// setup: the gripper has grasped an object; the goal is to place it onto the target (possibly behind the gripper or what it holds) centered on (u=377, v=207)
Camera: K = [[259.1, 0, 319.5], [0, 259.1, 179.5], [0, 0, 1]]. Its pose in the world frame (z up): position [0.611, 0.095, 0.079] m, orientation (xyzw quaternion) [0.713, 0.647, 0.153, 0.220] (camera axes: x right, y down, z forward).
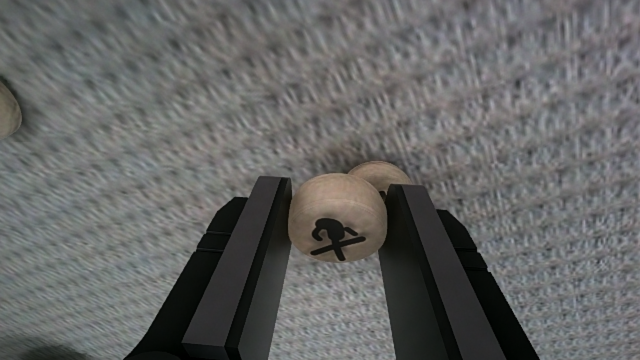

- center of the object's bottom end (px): (337, 205)
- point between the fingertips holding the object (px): (337, 229)
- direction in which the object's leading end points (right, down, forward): [0.06, -0.65, 0.75]
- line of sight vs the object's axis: 46.3°
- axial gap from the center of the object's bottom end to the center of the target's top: 11 mm
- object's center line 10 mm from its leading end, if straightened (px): (336, 230)
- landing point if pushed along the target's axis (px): (337, 183)
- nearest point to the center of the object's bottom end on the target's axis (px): (382, 231)
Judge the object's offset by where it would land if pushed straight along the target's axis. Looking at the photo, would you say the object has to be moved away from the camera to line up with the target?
Yes
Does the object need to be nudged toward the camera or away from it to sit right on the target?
Away from it
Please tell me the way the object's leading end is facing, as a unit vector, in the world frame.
[-0.17, 0.02, -0.99]
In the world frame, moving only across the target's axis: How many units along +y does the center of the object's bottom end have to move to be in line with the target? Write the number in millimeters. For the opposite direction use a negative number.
12
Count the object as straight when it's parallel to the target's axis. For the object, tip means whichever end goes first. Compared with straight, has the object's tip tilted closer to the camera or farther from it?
Closer to the camera.
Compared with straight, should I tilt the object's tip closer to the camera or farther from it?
Farther from the camera.
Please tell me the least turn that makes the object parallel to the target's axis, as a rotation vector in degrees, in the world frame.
[-1, -10, 0]
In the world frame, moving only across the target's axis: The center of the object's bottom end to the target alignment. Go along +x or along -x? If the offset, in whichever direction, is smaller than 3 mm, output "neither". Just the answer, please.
+x
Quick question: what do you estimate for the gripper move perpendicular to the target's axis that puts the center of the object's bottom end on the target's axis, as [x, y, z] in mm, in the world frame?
[10.2, 12.1, 0.0]
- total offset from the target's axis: 16 mm
